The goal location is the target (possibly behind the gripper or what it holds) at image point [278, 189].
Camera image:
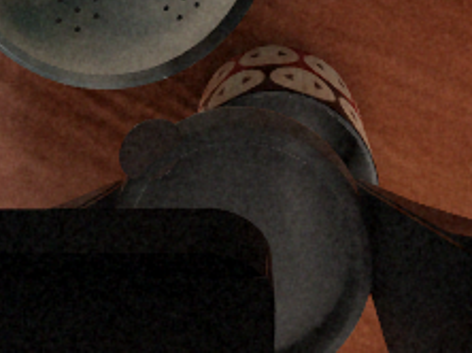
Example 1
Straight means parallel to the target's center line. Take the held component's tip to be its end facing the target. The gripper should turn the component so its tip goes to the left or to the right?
So the tip goes to the right.

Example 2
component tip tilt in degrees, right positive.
-4

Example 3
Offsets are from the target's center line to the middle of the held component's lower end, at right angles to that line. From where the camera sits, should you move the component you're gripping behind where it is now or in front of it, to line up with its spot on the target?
Behind

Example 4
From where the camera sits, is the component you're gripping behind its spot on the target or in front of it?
In front

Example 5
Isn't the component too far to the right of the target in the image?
No

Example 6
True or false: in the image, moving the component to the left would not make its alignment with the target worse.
False

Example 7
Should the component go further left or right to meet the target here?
right
